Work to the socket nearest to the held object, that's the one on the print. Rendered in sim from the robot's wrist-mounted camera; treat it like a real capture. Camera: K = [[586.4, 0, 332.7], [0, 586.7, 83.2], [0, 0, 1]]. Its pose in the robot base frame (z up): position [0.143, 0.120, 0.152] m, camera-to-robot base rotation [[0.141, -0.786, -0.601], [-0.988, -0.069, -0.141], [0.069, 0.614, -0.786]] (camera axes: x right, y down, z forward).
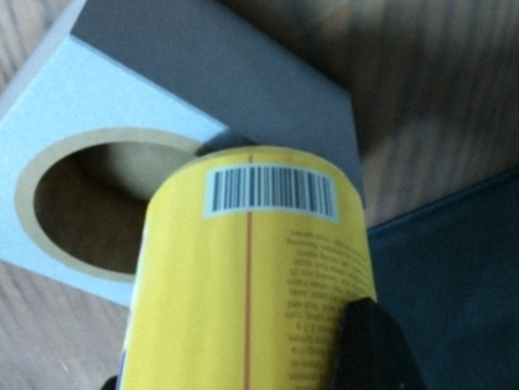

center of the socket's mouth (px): [140, 215]
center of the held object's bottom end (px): [256, 201]
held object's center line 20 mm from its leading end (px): [255, 278]
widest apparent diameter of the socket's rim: 210 px
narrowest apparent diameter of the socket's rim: 133 px
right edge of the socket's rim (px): [243, 224]
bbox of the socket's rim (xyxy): [33, 141, 242, 274]
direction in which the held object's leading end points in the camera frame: [-0.08, -0.72, 0.69]
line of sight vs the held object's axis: 57 deg
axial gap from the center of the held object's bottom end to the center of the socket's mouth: 5.6 mm
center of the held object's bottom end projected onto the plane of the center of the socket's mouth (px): [257, 184]

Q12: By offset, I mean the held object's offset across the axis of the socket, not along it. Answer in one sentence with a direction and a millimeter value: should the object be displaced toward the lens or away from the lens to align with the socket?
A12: It should be displaced 16.4 mm away from the lens.

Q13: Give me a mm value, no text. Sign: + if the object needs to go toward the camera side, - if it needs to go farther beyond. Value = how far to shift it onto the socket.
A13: -16.4

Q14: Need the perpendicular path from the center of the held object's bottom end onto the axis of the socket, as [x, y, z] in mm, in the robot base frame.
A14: [-13.8, 29.3, 0.0]

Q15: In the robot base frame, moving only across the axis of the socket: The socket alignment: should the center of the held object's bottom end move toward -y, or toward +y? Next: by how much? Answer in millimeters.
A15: 29.3 mm +y

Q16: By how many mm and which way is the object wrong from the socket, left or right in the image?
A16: 27.9 mm right

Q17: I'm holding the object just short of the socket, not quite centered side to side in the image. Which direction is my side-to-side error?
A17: Rightward.

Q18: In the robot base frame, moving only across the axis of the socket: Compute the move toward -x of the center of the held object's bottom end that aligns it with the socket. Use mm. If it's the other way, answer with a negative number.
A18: 13.8

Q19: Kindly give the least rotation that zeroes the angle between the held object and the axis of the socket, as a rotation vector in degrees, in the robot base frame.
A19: [-2, 8, 0]

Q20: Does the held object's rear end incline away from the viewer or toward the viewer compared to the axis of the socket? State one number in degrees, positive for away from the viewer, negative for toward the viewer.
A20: 8

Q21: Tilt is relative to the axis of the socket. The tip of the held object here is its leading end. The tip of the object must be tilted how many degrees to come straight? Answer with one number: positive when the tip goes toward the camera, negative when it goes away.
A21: -8°
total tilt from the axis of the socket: 8 deg
